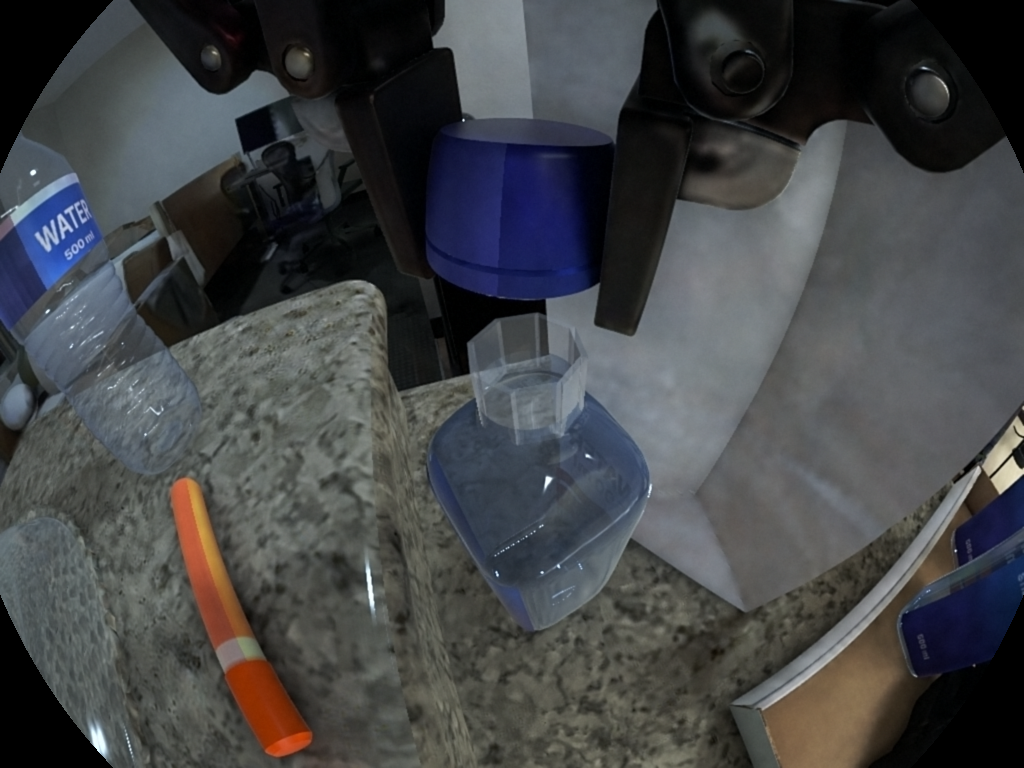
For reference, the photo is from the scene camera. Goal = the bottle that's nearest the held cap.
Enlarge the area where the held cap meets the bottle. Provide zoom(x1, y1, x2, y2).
zoom(320, 140, 700, 520)
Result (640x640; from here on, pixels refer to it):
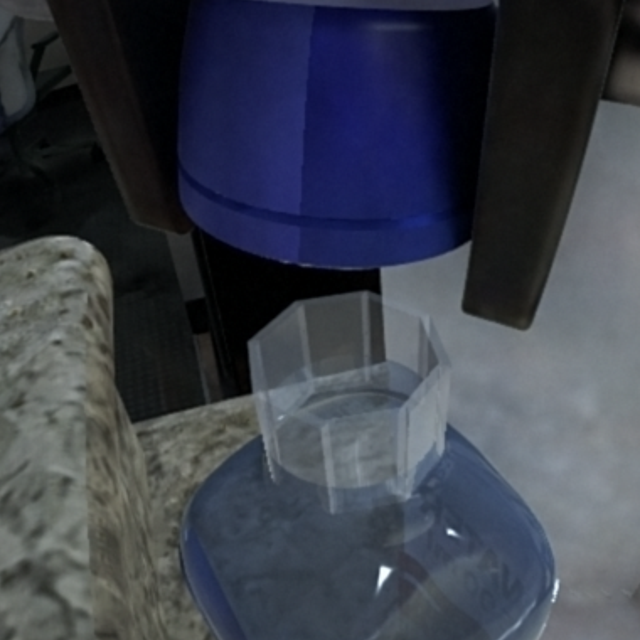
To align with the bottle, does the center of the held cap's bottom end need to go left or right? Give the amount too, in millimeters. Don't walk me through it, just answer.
left, 0.3 mm
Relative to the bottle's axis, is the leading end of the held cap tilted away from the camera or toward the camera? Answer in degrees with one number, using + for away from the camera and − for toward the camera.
1
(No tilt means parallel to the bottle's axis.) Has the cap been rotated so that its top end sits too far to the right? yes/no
yes
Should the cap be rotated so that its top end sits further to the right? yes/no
no
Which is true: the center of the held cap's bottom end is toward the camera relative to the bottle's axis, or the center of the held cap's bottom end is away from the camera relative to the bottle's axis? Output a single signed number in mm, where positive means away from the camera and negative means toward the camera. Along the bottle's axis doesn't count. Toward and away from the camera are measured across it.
-1.1
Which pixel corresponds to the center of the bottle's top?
(345, 351)
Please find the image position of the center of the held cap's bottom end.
(336, 189)
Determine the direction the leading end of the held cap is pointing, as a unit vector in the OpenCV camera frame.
[-0.04, 0.68, 0.73]
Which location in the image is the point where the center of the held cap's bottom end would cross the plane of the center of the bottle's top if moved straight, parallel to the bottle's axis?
(348, 357)
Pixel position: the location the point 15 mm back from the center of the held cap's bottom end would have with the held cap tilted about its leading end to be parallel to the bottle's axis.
(325, 48)
